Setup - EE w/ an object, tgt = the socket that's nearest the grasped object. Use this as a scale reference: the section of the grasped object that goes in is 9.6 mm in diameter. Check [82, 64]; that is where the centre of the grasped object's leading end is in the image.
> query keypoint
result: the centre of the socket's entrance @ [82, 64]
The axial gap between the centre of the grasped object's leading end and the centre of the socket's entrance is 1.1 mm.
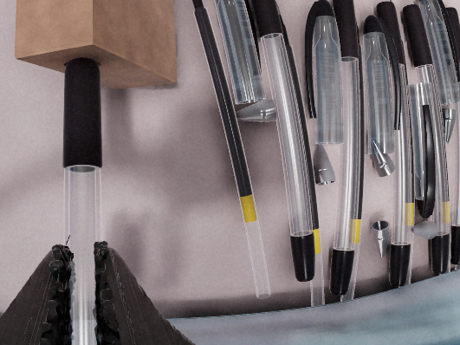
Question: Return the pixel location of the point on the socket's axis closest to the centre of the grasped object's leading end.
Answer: [82, 68]
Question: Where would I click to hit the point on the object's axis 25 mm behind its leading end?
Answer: [82, 154]
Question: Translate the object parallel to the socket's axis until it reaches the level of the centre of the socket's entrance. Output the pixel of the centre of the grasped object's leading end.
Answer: [82, 60]
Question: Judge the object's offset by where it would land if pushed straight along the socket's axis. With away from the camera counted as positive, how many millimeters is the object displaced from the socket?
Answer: -5 mm
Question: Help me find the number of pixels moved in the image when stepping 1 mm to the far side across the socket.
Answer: 0.8
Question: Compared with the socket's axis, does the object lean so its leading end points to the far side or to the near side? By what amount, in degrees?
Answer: 14.3° to the far side
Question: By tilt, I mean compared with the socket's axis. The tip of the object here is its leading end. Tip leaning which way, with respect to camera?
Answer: Away from the camera.
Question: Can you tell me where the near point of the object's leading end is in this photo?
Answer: [82, 56]
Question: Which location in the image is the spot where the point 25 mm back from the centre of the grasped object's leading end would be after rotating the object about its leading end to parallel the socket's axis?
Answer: [83, 158]
